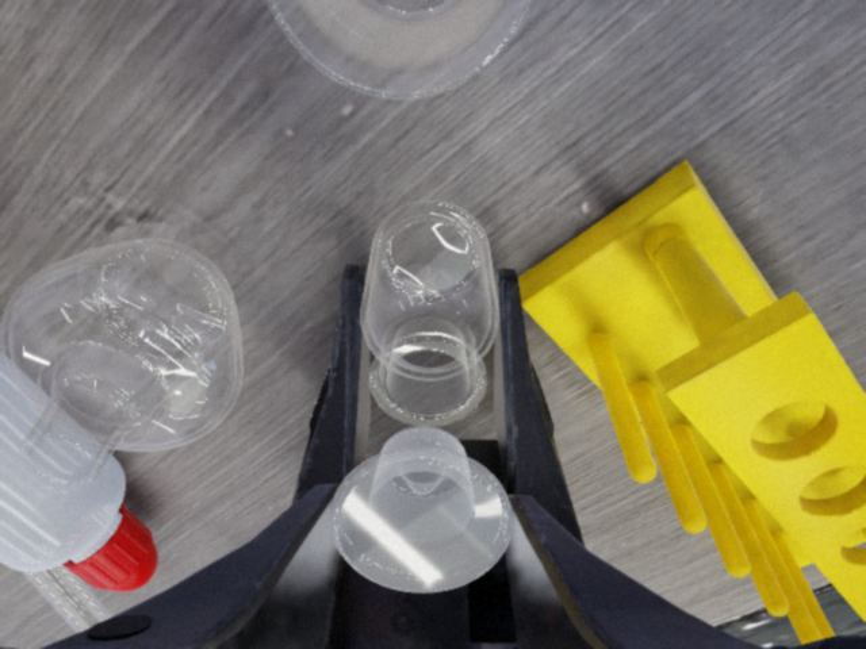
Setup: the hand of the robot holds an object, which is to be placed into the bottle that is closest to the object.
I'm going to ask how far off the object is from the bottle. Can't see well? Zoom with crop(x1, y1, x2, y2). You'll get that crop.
crop(250, 260, 570, 580)
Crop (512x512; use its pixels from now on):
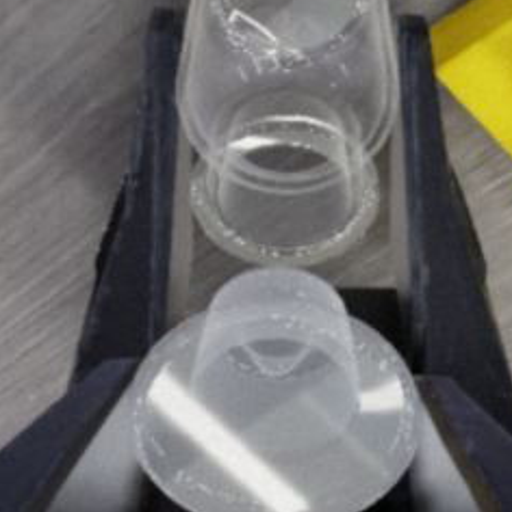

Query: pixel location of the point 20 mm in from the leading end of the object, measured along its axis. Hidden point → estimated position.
[274, 418]

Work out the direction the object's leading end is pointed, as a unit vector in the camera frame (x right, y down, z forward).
[0.01, -0.43, 0.90]

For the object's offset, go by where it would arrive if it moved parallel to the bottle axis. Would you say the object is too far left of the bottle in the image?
Yes

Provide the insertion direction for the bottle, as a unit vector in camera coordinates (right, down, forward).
[0.01, -0.57, 0.82]

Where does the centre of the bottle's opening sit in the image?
[284, 201]

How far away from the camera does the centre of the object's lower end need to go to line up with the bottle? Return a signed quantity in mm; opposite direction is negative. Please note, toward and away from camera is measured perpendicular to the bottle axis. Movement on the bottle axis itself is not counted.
0

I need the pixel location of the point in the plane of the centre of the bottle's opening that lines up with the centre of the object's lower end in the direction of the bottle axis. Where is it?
[280, 199]

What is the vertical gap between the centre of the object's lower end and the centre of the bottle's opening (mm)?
29 mm

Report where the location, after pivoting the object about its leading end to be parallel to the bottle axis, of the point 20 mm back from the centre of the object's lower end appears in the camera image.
[274, 435]

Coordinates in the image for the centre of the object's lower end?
[277, 324]

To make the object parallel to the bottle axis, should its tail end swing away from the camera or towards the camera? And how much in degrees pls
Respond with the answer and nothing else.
away, 9°
